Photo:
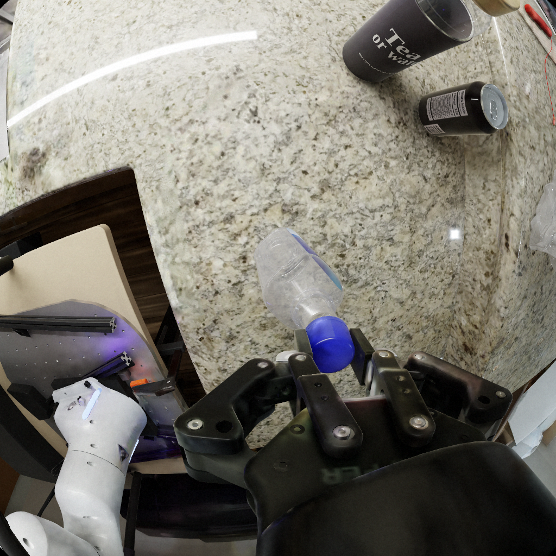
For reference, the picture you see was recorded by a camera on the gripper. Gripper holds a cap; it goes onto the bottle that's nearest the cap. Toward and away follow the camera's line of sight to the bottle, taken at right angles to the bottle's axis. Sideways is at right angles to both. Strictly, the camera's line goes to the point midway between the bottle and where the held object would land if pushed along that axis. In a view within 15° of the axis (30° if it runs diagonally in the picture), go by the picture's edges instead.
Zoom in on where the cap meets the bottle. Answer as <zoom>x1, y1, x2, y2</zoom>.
<zoom>270, 280, 370, 380</zoom>
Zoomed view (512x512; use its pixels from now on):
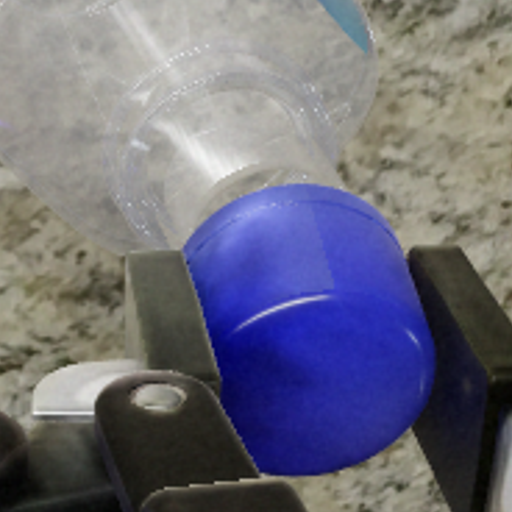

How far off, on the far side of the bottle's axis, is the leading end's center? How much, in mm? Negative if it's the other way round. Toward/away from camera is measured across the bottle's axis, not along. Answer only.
2

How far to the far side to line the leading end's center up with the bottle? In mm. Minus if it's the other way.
-2

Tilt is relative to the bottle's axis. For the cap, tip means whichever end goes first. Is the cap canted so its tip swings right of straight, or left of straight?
Right

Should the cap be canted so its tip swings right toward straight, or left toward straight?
Left

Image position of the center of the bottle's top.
[268, 240]

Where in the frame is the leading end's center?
[287, 281]

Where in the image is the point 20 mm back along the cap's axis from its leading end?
[312, 380]

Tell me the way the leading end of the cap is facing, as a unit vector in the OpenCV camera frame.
[0.00, -0.41, 0.91]

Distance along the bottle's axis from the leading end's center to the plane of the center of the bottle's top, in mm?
8 mm

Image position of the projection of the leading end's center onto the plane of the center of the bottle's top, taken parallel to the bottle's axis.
[270, 249]

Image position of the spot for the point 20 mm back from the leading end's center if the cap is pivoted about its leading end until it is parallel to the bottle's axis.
[337, 374]

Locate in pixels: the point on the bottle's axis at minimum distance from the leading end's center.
[286, 272]
